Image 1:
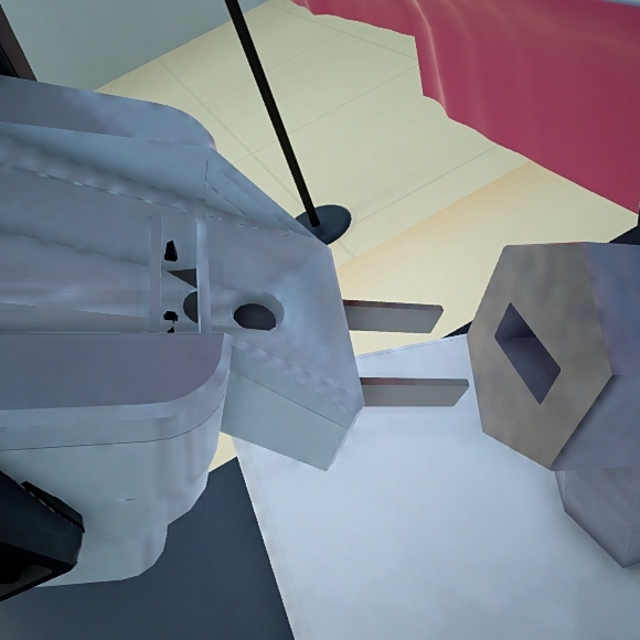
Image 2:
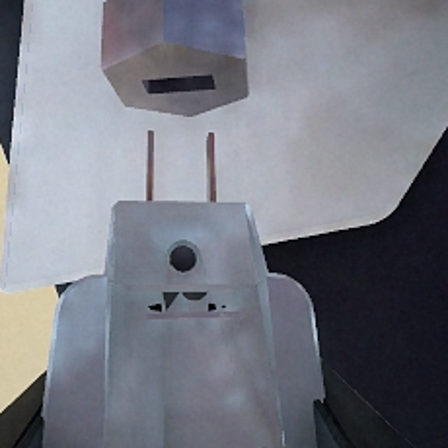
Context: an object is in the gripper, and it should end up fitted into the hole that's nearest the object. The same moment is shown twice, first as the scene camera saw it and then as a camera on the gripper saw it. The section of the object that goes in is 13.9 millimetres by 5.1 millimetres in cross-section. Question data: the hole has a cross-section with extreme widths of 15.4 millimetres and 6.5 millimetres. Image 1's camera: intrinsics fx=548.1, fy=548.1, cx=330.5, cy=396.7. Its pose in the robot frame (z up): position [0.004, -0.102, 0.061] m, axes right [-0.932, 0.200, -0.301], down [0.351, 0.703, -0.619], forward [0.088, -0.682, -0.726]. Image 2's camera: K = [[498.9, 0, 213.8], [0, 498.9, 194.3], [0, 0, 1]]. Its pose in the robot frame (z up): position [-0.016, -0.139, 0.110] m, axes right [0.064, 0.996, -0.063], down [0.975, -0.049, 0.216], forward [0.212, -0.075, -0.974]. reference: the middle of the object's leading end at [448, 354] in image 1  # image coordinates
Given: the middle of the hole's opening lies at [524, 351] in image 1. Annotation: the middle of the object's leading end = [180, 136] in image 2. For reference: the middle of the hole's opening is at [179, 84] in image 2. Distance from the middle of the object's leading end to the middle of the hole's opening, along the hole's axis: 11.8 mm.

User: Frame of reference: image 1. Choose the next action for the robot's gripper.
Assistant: Turn the object 13 deg counterclockwise, as seen from its back end. Then slide it straight in.

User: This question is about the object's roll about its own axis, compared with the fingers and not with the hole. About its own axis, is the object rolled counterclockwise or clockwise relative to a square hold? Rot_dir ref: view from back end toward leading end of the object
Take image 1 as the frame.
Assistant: Clockwise

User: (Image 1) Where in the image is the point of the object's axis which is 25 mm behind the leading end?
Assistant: [267, 349]

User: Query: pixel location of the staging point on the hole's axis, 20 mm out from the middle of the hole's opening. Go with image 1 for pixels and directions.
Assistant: [392, 350]

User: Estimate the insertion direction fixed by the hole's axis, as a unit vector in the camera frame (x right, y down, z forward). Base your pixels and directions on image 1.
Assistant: [0.96, -0.02, 0.27]

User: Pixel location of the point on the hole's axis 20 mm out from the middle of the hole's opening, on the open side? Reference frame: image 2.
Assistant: [180, 172]

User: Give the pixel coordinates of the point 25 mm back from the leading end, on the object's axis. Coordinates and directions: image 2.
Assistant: [181, 252]

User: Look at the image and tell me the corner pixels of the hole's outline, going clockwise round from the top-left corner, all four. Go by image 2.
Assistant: [140, 80], [212, 74], [215, 89], [148, 94]

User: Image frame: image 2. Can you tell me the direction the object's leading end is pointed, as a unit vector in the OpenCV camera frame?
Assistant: [-0.02, -0.95, 0.30]

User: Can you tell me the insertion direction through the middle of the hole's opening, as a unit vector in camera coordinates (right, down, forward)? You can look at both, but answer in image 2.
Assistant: [-0.03, -0.96, 0.27]

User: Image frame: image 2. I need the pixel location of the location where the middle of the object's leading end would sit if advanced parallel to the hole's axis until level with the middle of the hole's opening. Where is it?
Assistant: [180, 86]

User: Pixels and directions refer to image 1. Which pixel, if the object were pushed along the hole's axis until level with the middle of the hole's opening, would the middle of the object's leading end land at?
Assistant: [523, 355]

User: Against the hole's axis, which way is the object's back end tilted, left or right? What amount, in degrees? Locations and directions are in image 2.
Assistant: 0 deg
